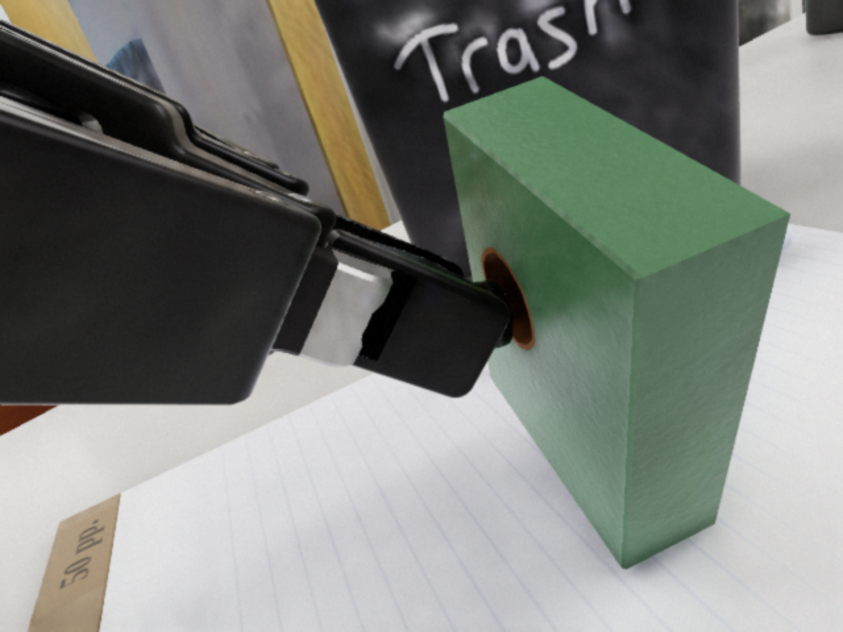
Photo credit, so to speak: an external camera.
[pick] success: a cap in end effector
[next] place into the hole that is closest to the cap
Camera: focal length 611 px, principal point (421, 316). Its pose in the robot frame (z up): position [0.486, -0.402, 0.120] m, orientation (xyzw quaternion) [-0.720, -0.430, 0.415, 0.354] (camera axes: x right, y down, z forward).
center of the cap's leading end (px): (499, 312)
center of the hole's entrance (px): (506, 299)
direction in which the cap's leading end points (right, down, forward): [0.95, -0.22, 0.23]
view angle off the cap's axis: 69°
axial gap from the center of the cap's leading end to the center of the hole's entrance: 2.1 mm
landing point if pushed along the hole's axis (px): (508, 308)
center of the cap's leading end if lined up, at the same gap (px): (498, 302)

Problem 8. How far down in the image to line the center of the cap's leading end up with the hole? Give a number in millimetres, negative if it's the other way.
-2.0

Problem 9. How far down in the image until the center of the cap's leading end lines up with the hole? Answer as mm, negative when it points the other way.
-2.0

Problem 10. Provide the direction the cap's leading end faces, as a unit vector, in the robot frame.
[-0.01, 0.98, -0.18]

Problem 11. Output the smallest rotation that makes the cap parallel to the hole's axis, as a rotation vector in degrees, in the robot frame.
[11, 0, -1]

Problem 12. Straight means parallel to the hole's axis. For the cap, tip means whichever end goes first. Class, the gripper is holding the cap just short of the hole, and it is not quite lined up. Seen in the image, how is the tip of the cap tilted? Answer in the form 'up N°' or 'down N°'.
down 9°

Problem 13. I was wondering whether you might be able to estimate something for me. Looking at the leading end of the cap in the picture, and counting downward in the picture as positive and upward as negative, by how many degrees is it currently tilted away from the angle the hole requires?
+9°

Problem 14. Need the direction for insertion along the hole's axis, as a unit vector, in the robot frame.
[0.00, 1.00, 0.00]

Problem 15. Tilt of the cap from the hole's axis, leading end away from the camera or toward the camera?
away

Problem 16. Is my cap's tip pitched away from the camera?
Yes.
